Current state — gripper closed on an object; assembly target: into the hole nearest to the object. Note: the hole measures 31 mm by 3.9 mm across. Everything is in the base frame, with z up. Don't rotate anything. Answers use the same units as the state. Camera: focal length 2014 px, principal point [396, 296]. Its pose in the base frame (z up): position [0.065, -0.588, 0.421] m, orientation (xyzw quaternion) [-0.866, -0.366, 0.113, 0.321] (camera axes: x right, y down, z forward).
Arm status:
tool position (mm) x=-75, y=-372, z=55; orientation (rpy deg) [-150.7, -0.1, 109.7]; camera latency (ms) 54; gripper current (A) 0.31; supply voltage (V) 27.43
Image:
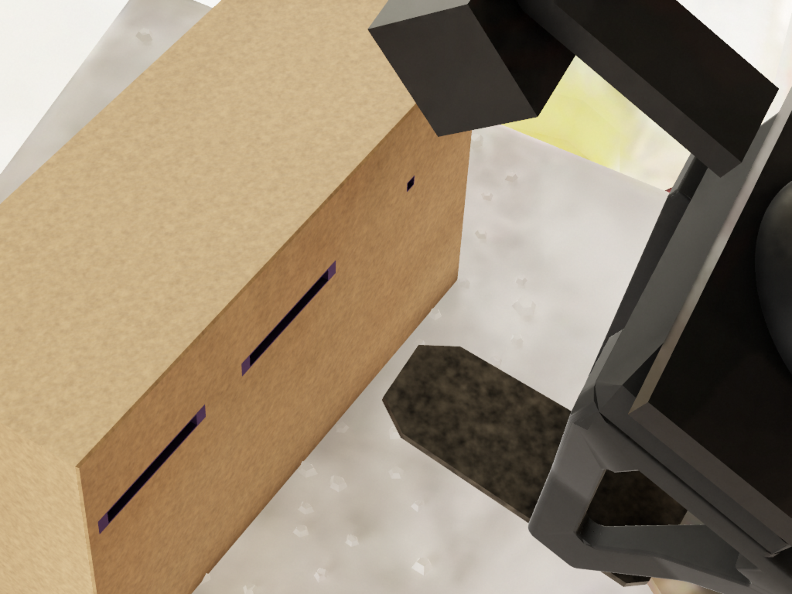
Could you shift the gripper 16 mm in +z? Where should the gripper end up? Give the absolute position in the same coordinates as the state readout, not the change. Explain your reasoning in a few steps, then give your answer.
Now at x=-75, y=-372, z=55
Move by x=0, y=0, z=16
x: -75 + 0 = -75
y: -372 + 0 = -372
z: 55 + 16 = 71
=> x=-75, y=-372, z=71
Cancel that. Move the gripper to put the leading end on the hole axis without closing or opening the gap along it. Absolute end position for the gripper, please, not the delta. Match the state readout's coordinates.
x=-75, y=-372, z=53
